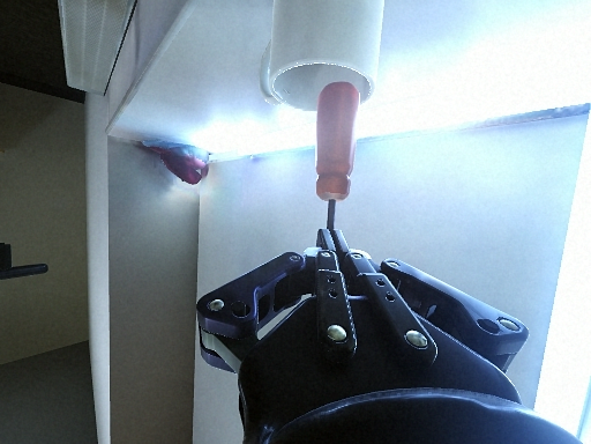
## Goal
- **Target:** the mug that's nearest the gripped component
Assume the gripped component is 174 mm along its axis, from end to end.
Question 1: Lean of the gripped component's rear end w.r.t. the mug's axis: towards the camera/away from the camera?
Towards
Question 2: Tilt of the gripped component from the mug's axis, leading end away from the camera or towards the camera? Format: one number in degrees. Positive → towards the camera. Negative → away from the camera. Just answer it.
-11
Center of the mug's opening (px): (320, 92)
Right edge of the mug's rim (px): (369, 94)
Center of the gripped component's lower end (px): (338, 93)
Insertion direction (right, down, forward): [0.07, -0.99, -0.10]
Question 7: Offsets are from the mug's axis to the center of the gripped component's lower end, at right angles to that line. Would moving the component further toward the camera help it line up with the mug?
No
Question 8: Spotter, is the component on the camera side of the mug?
Yes
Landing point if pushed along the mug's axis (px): (339, 83)
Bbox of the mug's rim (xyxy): [273, 64, 370, 111]
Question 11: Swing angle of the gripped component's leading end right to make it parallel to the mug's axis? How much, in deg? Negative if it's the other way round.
1
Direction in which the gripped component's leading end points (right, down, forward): [0.07, -0.99, 0.09]
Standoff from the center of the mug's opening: 8 mm
